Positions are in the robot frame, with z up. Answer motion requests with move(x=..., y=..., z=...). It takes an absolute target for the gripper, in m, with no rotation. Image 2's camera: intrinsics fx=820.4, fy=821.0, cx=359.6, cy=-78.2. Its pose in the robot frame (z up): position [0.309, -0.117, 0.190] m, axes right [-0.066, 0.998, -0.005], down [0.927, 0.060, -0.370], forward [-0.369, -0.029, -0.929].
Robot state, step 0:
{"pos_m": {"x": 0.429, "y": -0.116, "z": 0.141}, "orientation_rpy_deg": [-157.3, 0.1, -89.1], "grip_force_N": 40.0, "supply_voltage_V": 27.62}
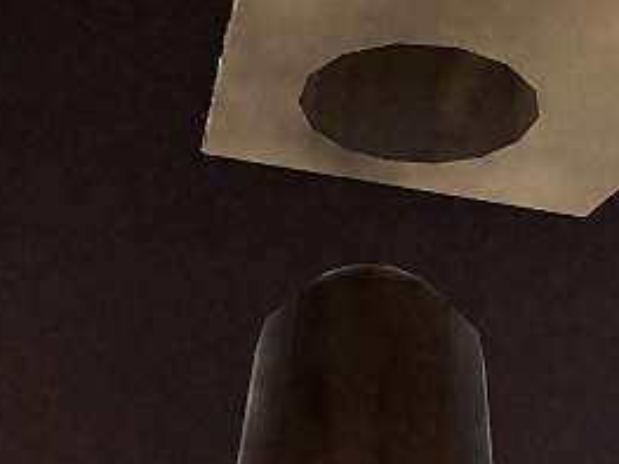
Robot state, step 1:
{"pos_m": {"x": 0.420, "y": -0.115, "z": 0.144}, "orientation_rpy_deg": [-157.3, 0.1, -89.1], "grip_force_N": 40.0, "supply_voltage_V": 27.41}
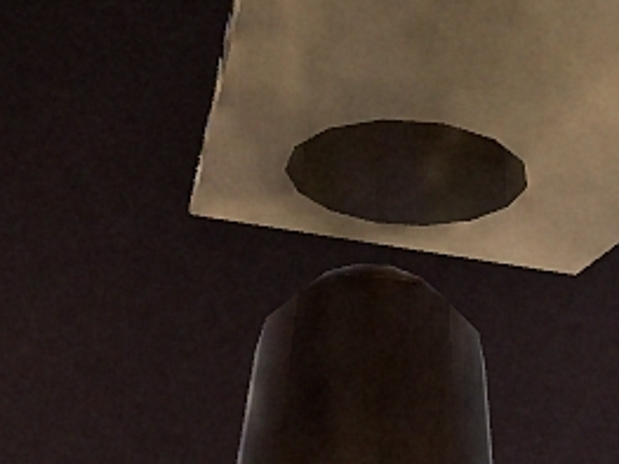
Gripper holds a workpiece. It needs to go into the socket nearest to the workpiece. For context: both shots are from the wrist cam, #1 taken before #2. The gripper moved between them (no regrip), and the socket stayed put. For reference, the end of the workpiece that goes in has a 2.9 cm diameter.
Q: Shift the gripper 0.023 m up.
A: move(x=0.420, y=-0.115, z=0.167)

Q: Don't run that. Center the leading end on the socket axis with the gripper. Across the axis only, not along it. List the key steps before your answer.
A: Now at {"x": 0.420, "y": -0.115, "z": 0.144}
Move by {"x": -0.004, "y": 0.003, "z": 0.010}
x: 0.420 - 0.004 = 0.416
y: -0.115 + 0.003 = -0.112
z: 0.144 + 0.010 = 0.154
Answer: move(x=0.416, y=-0.112, z=0.154)

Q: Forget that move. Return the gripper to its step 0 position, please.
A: move(x=0.429, y=-0.116, z=0.141)

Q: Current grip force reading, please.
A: 40.0 N
